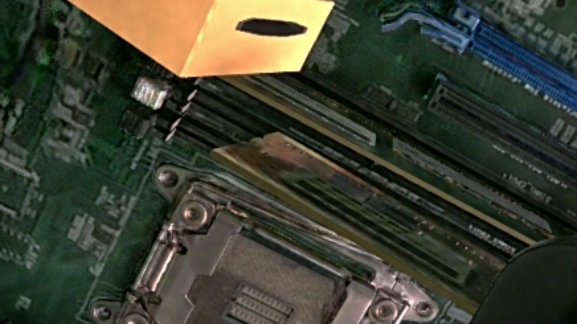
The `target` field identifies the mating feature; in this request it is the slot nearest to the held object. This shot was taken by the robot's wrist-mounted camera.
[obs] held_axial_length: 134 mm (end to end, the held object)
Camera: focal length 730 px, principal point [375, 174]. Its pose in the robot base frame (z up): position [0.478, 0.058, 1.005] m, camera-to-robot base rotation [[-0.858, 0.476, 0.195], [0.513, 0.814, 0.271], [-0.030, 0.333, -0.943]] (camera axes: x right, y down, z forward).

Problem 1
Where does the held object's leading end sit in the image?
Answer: [246, 142]
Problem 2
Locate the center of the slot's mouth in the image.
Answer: [275, 28]
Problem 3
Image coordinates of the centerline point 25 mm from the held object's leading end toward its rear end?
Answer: [345, 200]
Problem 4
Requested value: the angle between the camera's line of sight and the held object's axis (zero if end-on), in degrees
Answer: 69°
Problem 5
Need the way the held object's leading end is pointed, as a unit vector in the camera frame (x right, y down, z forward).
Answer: [-0.85, -0.49, 0.18]
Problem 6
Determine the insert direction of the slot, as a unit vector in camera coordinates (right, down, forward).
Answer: [-0.81, -0.55, 0.19]
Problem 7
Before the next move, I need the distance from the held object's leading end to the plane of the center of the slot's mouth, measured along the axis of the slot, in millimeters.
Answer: 13.8 mm
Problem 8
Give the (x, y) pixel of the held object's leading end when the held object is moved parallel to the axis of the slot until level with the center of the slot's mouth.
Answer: [197, 108]
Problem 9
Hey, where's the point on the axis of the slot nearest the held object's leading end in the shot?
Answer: [322, 59]
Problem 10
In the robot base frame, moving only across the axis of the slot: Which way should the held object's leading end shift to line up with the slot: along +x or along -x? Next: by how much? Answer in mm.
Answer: -x, 20.7 mm
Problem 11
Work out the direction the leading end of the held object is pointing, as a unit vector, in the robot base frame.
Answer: [0.53, -0.79, -0.31]
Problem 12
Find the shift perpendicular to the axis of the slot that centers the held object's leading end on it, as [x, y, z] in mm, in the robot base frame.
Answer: [-20.7, -5.2, -16.5]
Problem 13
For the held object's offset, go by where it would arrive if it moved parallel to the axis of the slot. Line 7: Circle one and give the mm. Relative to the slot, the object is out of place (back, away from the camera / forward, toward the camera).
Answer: Forward, toward the camera, 10.7 mm
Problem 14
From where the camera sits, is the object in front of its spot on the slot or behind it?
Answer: in front
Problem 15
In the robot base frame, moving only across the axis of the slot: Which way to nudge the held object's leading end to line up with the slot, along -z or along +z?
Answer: -z
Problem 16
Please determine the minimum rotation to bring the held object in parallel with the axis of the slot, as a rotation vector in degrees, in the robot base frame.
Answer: [1, 2, -3]
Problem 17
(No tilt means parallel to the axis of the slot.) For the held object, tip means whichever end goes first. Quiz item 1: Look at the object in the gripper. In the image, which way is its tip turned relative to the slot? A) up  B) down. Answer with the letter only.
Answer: B
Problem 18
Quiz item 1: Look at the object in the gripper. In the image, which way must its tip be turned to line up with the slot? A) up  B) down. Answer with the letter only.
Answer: A
